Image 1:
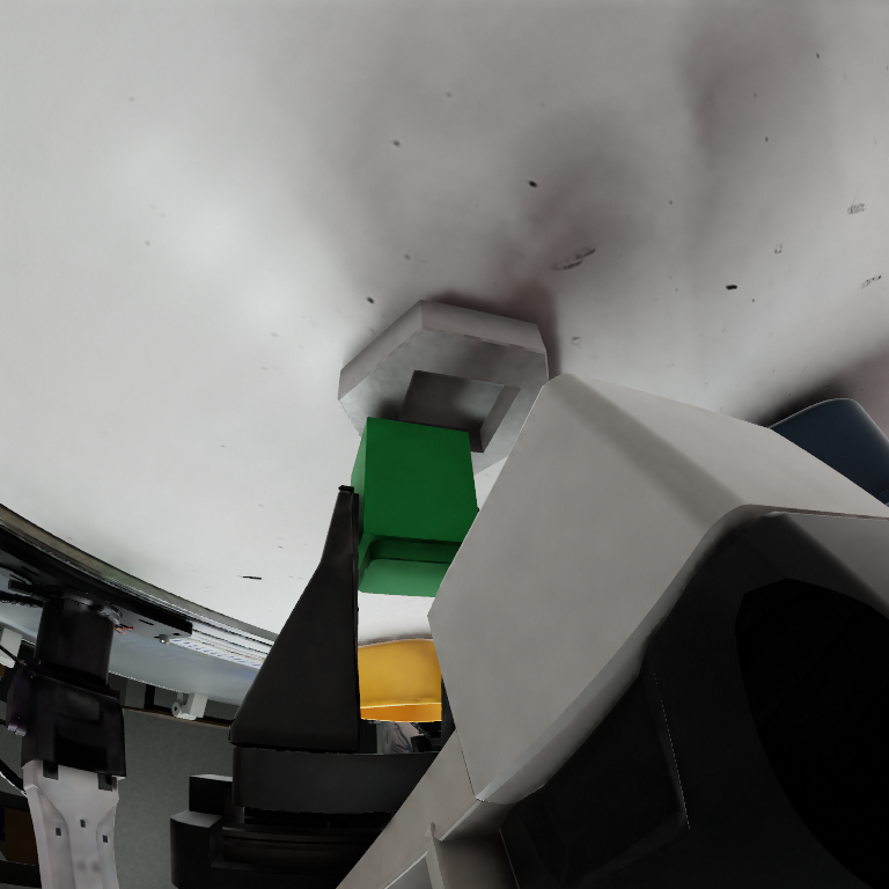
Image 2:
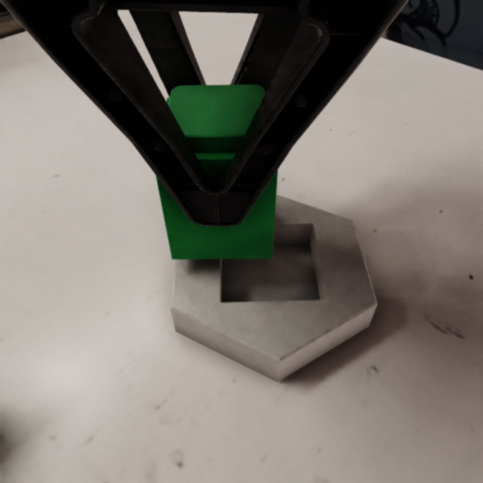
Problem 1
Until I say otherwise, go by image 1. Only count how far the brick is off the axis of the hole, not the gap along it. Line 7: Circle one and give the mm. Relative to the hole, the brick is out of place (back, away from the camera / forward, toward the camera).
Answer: Back, away from the camera, 11 mm
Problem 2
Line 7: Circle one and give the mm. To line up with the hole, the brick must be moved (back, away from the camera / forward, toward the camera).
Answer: Forward, toward the camera, 11 mm
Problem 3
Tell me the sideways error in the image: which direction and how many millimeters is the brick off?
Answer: Left, 16 mm
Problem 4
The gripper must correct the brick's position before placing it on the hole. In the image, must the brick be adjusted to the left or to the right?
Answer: To the right
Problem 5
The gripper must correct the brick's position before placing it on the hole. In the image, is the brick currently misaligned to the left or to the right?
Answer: To the left
